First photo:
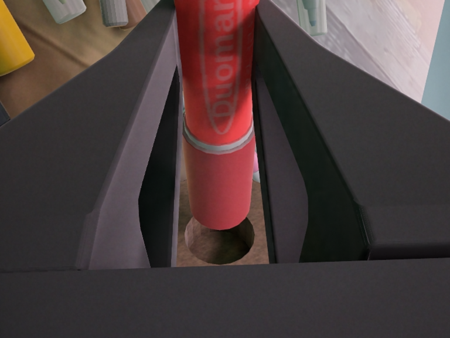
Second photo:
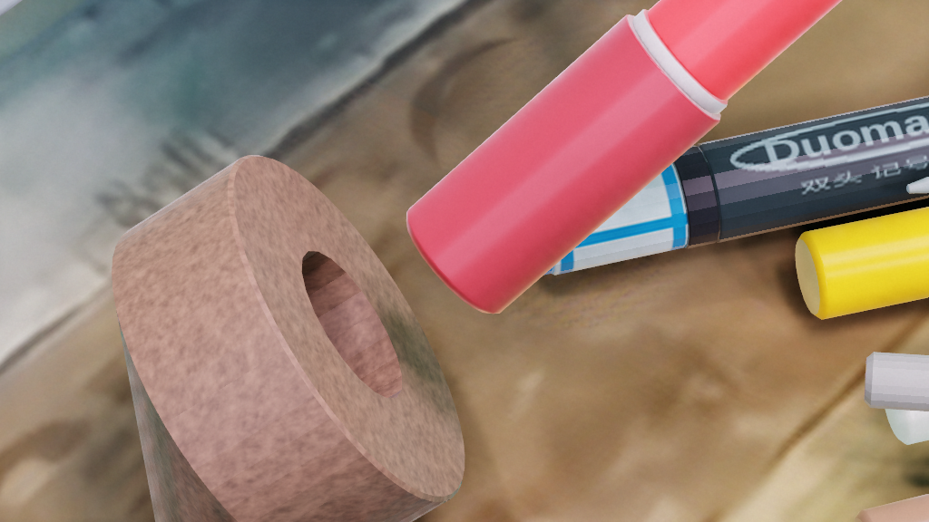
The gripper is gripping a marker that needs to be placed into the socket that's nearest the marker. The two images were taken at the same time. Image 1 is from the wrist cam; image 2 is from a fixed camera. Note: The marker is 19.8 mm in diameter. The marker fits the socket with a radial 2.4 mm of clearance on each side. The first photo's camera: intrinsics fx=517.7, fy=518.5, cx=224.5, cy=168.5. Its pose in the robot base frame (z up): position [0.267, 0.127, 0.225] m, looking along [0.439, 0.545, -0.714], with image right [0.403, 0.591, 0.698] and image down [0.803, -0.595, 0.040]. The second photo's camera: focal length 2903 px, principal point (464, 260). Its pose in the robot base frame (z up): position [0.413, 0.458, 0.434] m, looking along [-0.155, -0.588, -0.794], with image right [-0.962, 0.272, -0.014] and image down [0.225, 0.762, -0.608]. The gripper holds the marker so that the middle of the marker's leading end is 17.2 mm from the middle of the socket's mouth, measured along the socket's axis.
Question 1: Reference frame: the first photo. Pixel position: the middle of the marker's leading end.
(220, 204)

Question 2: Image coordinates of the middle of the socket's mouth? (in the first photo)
(219, 234)

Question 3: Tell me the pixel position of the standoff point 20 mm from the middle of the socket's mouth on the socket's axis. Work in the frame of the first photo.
(219, 198)

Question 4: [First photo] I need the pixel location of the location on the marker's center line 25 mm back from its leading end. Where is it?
(219, 162)

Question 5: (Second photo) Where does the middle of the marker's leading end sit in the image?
(449, 265)

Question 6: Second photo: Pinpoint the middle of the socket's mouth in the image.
(352, 324)

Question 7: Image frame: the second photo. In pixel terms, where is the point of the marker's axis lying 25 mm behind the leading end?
(577, 152)

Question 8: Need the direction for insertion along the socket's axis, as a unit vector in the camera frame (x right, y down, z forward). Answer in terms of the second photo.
[-0.82, 0.50, 0.27]

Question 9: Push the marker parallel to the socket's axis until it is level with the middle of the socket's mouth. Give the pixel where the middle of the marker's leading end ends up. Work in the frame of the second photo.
(352, 324)

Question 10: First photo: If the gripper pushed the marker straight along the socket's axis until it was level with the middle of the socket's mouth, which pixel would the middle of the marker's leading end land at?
(219, 234)

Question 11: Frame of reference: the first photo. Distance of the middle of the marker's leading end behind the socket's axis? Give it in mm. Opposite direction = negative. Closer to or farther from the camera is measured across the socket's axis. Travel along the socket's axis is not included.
0.1

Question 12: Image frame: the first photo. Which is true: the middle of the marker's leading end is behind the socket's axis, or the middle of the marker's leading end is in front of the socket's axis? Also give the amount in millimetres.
0.1 mm behind

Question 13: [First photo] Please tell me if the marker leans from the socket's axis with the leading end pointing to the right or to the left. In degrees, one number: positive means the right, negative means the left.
1

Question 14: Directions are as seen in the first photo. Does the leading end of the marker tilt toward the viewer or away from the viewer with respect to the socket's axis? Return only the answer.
Away

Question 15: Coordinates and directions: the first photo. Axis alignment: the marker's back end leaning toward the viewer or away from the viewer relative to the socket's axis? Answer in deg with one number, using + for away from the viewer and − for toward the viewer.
-9

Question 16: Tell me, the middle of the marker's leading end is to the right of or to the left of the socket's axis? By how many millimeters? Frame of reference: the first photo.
0.1 mm right

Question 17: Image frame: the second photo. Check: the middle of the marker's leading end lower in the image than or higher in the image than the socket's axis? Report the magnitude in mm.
0.1 mm lower

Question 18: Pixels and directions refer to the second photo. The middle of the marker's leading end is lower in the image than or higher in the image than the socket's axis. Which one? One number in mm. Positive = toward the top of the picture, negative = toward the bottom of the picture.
-0.1
